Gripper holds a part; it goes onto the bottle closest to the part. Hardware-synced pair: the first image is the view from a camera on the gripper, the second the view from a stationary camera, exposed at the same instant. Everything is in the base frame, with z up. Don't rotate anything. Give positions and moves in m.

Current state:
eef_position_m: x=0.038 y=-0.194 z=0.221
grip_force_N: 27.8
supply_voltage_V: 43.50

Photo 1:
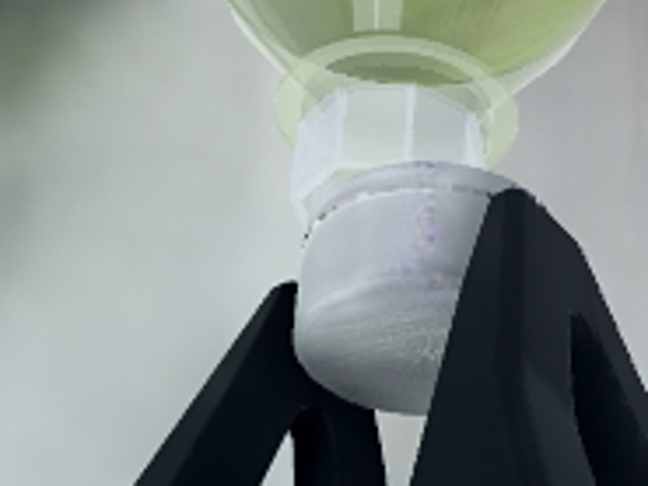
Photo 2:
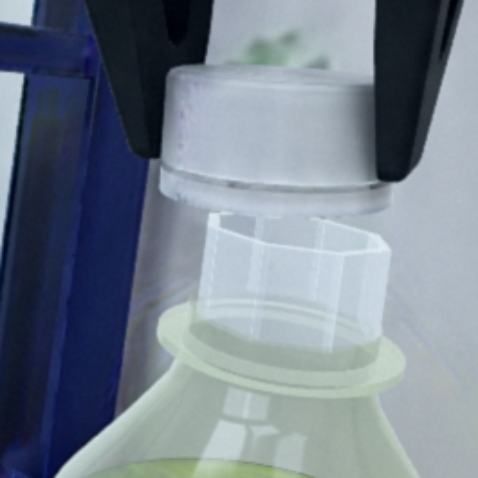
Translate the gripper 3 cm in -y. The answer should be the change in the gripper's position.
x=0.000 y=-0.030 z=0.000
